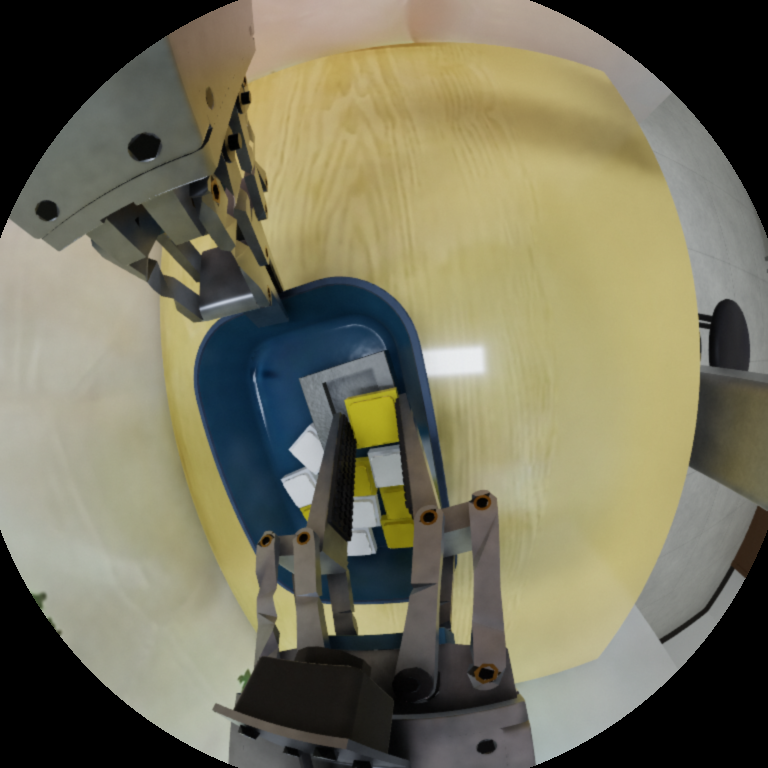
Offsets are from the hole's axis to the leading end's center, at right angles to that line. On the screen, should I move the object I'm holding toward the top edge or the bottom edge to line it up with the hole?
top

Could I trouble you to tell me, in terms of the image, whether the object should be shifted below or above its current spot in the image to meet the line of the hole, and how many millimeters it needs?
Above, 6.5 mm

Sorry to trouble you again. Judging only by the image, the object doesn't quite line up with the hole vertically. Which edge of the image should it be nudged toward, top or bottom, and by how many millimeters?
Top, 6.5 mm

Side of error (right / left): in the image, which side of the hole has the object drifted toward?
Right

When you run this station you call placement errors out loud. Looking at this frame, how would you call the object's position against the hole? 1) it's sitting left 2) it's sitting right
2

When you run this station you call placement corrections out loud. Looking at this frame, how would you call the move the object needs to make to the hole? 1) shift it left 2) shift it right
1

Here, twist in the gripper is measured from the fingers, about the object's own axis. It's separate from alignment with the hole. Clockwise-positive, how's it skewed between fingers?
+5°

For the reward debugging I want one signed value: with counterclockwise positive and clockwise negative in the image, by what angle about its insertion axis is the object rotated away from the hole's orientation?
-5°
